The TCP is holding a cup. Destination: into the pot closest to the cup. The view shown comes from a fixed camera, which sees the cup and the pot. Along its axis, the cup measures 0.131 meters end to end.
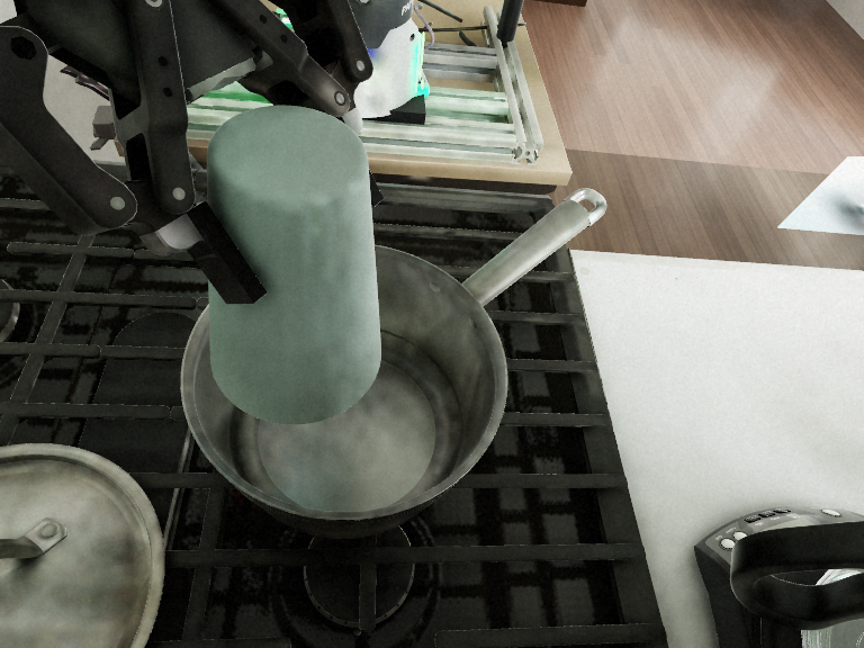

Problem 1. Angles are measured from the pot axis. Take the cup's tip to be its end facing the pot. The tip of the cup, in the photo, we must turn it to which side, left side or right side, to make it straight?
right
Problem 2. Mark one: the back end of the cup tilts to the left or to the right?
right
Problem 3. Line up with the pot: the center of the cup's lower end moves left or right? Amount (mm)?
30.1 mm right
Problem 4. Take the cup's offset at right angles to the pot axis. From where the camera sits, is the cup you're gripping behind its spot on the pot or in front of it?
In front
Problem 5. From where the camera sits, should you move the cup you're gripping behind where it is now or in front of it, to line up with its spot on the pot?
Behind
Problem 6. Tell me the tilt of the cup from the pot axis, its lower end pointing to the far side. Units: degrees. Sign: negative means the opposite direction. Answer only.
1.0
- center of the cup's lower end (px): (298, 349)
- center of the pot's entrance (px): (352, 359)
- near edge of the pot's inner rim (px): (361, 514)
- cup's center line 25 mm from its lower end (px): (296, 322)
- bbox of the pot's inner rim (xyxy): [187, 248, 502, 515]
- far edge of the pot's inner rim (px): (345, 247)
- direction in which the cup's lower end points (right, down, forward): [-0.17, 0.58, 0.80]
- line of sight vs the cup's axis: 32.7 degrees
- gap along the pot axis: 32.1 mm
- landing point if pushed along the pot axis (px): (301, 379)
